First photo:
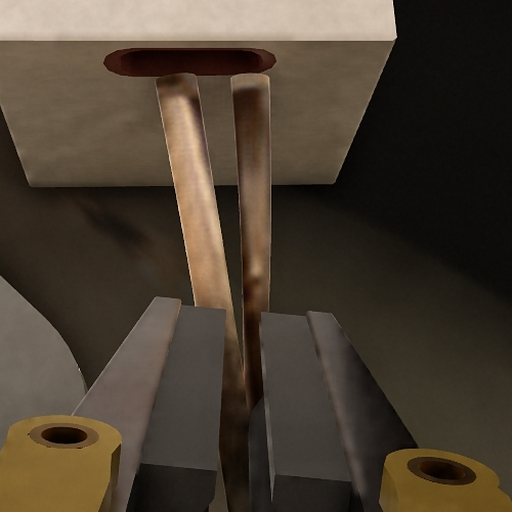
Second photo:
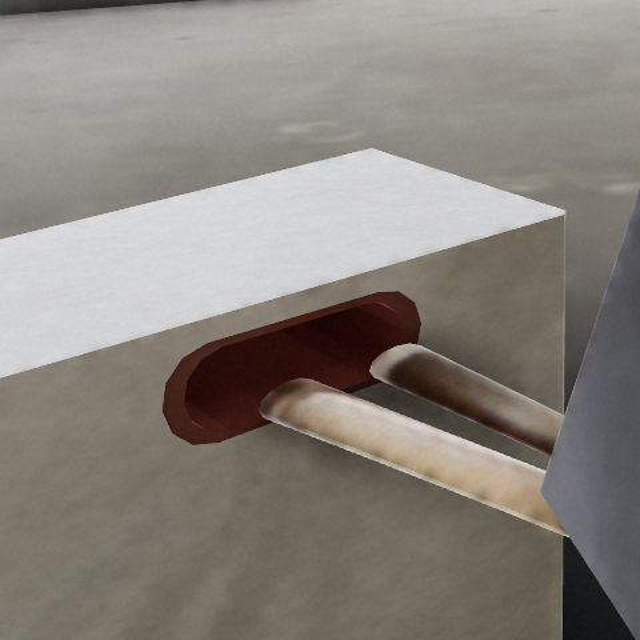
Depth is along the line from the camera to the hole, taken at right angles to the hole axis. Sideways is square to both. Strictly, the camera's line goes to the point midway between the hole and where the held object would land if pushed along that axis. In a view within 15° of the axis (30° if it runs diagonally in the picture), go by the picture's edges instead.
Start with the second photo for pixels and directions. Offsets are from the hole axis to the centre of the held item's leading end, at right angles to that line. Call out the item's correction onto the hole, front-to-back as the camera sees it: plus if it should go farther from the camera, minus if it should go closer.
-5 mm
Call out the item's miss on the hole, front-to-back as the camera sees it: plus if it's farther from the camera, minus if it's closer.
+5 mm
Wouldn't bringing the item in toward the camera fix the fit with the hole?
Yes
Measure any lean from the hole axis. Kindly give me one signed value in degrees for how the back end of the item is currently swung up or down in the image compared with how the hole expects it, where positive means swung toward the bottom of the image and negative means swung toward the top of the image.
-4°
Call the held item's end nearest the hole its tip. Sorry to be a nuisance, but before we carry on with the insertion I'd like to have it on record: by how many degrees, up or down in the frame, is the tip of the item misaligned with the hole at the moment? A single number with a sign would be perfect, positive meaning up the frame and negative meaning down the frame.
-4°
